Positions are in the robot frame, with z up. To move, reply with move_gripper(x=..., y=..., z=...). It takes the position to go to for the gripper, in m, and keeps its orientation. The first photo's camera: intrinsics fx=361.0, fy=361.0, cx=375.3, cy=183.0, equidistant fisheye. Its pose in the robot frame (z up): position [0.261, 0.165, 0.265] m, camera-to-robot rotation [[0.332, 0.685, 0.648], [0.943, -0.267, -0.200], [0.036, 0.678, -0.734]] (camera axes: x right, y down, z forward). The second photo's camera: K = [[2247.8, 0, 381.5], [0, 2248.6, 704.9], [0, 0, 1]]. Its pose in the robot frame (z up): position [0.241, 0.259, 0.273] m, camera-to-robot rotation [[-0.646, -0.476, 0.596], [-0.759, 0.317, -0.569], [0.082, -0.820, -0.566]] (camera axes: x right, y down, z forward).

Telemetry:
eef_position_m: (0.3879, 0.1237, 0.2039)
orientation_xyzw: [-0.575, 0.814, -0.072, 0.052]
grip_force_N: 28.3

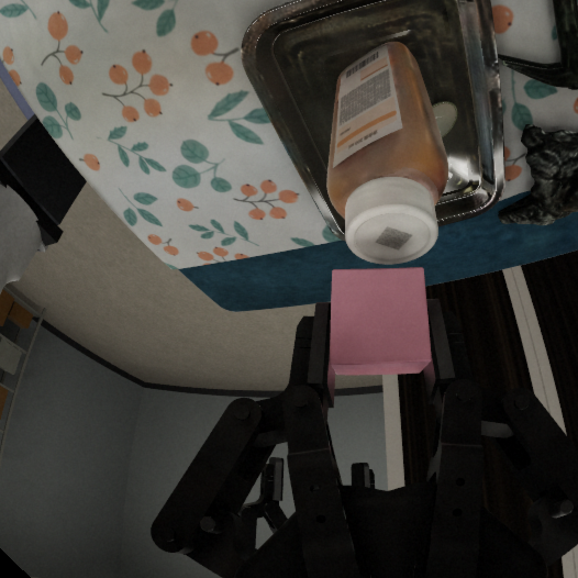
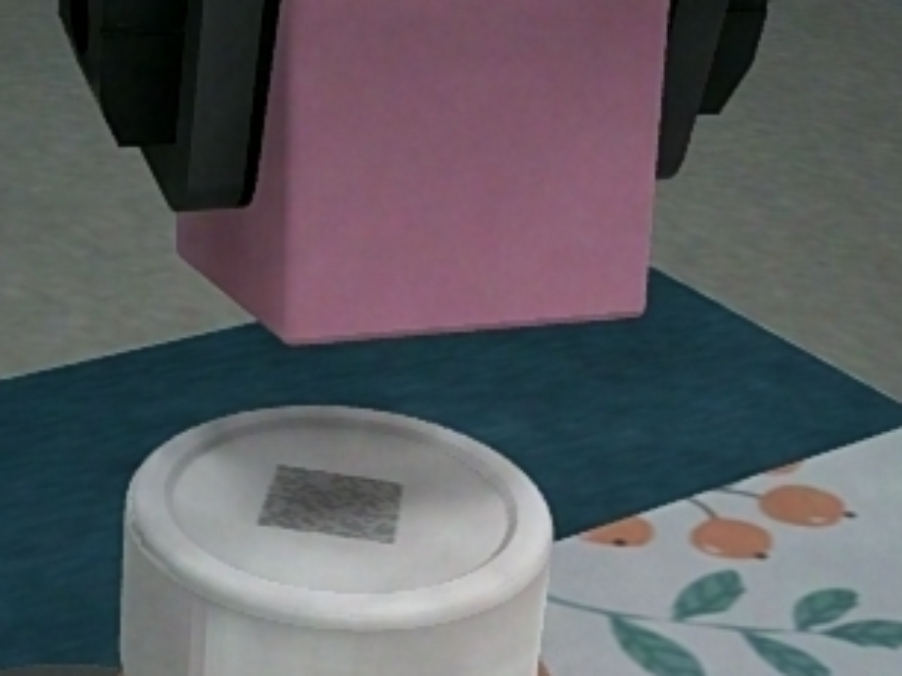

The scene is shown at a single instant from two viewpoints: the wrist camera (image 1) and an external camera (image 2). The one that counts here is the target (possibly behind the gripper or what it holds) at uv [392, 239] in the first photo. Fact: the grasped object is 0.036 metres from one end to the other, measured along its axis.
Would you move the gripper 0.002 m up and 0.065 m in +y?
move_gripper(x=0.3879, y=0.1887, z=0.2059)

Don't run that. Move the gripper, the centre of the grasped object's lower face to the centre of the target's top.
move_gripper(x=0.3842, y=0.1329, z=0.1857)

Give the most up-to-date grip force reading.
28.3 N
